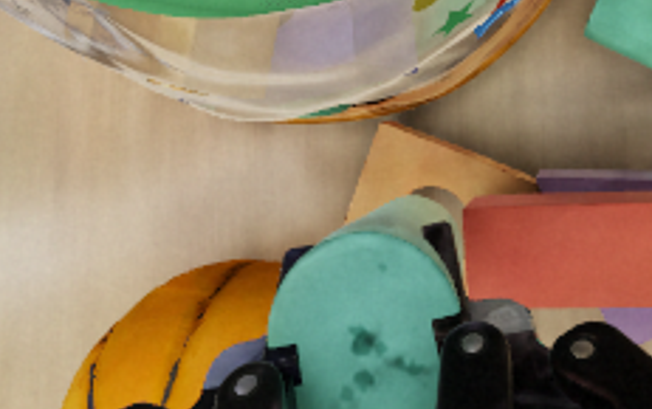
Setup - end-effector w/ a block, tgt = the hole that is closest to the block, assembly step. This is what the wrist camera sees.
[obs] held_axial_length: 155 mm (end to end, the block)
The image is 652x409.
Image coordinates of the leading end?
(412, 247)

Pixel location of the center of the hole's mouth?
(431, 231)

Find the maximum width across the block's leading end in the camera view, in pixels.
105 px

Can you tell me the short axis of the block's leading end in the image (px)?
99 px

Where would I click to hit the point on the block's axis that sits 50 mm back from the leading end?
(402, 263)

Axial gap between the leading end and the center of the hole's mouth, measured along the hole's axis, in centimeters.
Hard to tell from nearly end-on: probably 3.00 to 6.90 cm. A side view would settle it.

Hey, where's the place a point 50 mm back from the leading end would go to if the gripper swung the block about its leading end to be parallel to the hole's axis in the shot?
(382, 276)

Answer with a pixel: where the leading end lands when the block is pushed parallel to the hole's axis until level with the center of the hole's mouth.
(439, 221)

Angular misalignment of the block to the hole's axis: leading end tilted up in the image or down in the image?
down

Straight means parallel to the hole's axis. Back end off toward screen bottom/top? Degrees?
Toward screen top, 5°

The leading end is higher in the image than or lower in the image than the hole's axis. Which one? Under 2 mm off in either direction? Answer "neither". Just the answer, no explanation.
higher

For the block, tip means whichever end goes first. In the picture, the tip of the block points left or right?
left

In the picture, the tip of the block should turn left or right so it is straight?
right
